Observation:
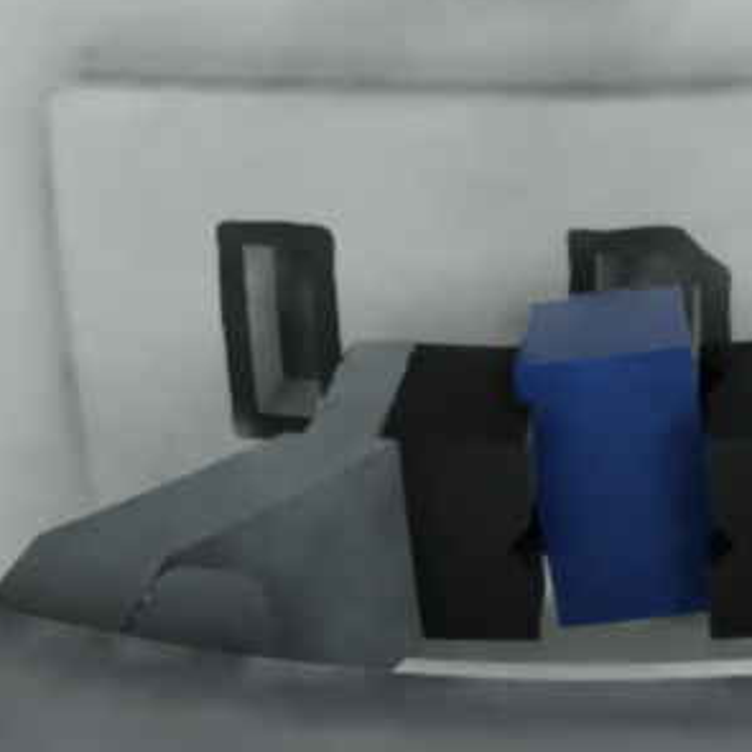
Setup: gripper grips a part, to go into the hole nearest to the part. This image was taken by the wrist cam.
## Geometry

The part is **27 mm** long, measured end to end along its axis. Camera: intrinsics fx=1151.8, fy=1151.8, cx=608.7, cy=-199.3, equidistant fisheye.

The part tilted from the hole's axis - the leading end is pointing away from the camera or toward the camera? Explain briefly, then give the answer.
If it were straight, the part would be seen about 24° from end-on
It's seen about 19° from end-on
Its rear end leans 24 - 19 = 5° toward the camera, so its leading end points away from the camera
Final answer: away

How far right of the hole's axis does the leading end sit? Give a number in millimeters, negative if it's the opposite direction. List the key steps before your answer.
Leading end at (624, 375), hole at (649, 342)
Gap along the axis ≈ 8.6 mm
Pushed straight in, it lands at (624, 341)
Its miss has a component of 25.2 px left
Scale that way ≈ 10.28 px/mm
Offset = 25.2 / 10.28 = 2.5 mm
Final answer: -2.5
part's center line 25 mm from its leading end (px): (623, 484)
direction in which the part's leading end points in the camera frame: [0.02, 0.17, 0.99]
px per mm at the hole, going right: 10.3
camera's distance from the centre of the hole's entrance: 11.6 cm
